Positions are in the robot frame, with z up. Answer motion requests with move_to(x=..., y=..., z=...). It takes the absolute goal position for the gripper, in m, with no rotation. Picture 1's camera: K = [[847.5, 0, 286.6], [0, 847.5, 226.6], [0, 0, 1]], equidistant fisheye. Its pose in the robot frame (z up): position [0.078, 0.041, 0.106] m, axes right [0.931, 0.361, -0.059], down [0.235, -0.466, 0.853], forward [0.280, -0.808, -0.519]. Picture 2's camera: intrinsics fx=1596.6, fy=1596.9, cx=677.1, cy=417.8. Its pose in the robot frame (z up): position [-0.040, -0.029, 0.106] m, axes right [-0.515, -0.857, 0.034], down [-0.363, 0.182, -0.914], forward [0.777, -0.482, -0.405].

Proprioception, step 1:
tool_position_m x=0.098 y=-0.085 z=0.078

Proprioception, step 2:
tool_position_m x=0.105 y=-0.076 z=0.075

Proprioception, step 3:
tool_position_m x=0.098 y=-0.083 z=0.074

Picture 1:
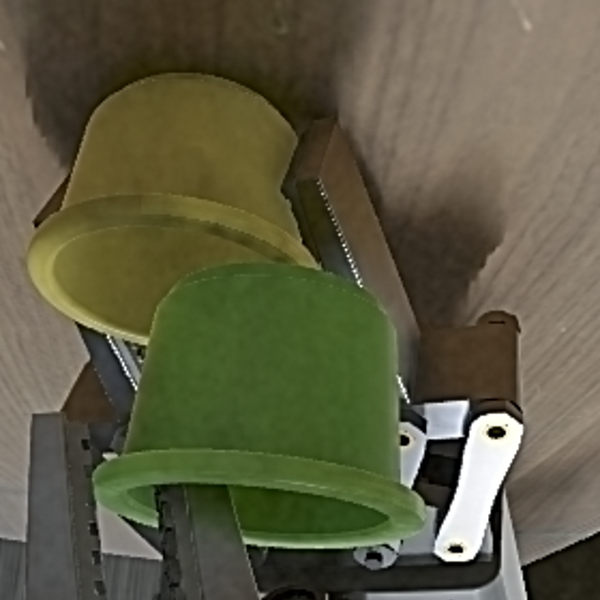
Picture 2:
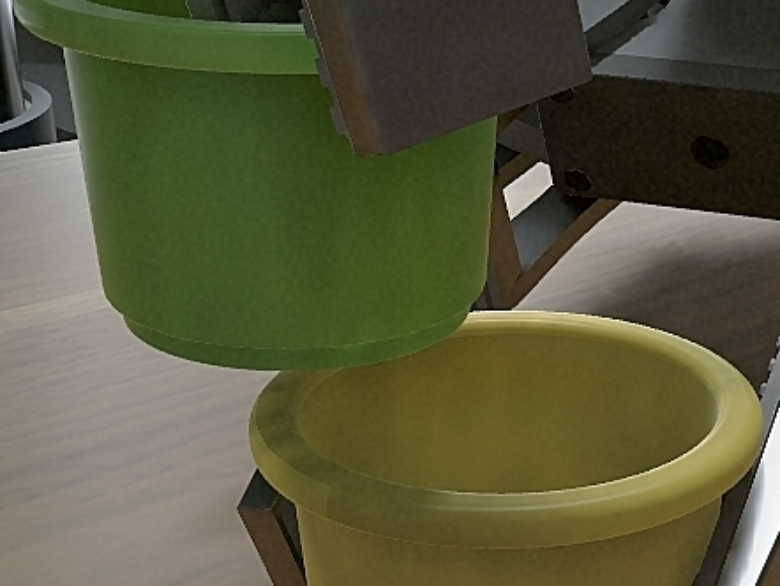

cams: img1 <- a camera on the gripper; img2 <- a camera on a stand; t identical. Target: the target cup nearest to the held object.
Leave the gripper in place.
move_to(x=0.098, y=-0.083, z=0.074)
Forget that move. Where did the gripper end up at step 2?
x=0.105 y=-0.076 z=0.075
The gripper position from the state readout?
x=0.098 y=-0.083 z=0.074
